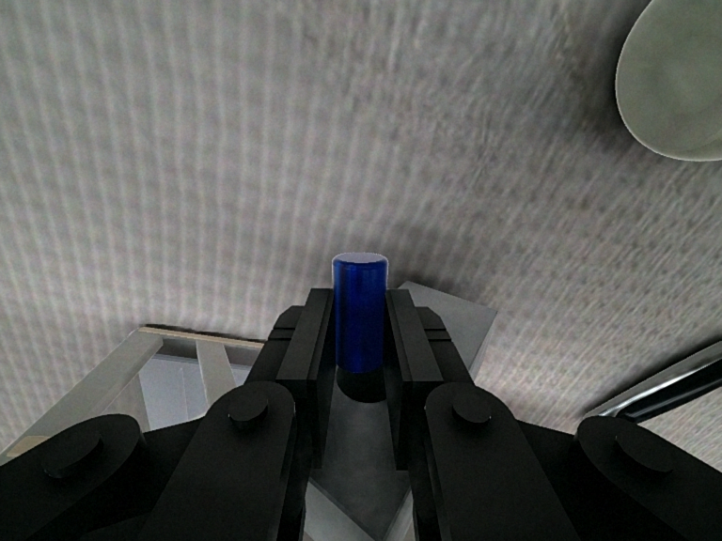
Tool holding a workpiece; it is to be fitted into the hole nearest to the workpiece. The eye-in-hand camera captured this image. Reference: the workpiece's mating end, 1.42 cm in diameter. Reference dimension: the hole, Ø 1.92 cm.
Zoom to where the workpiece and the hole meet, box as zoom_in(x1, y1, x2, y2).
zoom_in(260, 150, 530, 420)
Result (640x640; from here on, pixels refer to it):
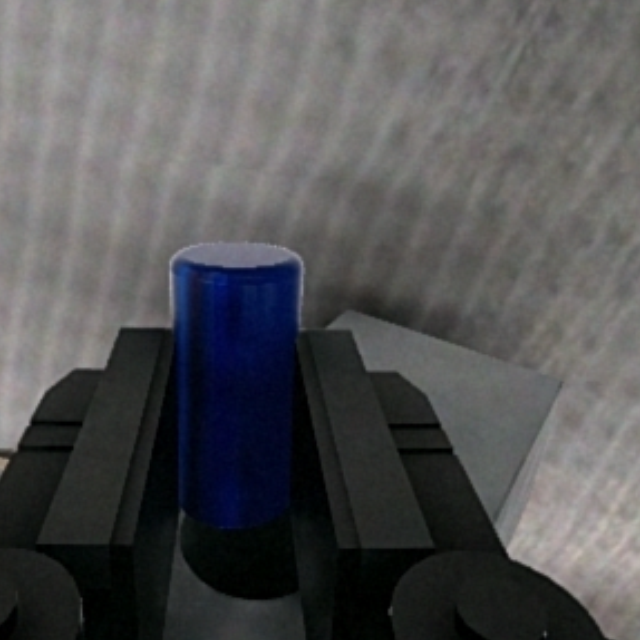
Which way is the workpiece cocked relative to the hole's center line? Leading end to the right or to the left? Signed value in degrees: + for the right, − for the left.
+1
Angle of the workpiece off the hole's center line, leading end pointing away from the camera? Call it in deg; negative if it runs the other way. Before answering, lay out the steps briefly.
If it were straight, the workpiece would be seen about 46° from end-on
It's seen about 57° from end-on
Its tail end leans 57 - 46 = 11° further from the camera, so its leading end points nearer to the camera
So: -11
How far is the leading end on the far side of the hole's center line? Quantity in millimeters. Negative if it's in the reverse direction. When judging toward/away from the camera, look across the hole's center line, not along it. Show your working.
Leading end at (233, 494), hole at (255, 534)
Gap along the axis ≈ 7.1 mm
Pushed straight in, it lands at (232, 536)
Its miss has a component of 2.5 px nearer to the camera
Scale that way ≈ 6.12 px/mm
Offset = 2.5 / 6.12 = 0.4 mm
So: -0.4
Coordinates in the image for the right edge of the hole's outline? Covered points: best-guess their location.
(330, 538)
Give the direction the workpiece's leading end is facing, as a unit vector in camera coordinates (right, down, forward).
[-0.01, 0.96, 0.27]
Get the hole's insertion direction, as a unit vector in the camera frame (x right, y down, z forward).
[-0.03, 0.89, 0.45]
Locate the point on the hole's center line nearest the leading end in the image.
(257, 493)
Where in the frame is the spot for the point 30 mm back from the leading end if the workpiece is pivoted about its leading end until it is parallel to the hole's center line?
(240, 274)
